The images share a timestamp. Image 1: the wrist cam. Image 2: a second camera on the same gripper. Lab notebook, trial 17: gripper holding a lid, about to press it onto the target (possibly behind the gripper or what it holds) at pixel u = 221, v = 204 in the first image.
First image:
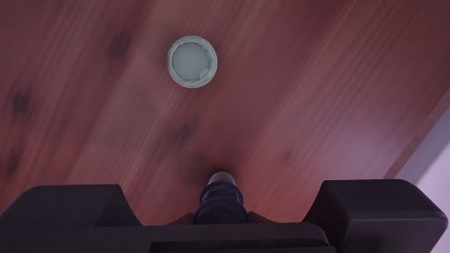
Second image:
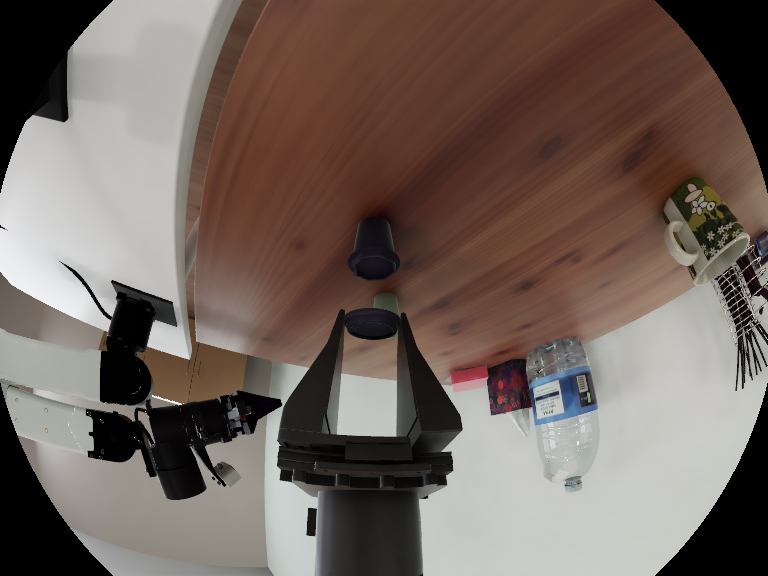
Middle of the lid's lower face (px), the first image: (221, 222)
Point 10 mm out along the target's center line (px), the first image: (221, 211)
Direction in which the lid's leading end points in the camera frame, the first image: [-0.03, -0.19, 0.98]
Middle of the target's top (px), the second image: (373, 269)
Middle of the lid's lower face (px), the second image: (372, 320)
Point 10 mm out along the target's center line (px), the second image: (373, 281)
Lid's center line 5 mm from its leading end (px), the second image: (372, 328)
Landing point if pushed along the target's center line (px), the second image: (372, 274)
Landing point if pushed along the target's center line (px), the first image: (222, 196)

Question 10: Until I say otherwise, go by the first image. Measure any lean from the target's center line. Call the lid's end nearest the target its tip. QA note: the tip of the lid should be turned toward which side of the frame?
Right

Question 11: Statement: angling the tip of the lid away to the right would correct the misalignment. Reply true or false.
true

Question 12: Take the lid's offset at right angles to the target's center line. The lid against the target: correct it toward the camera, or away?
away

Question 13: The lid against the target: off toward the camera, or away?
toward the camera
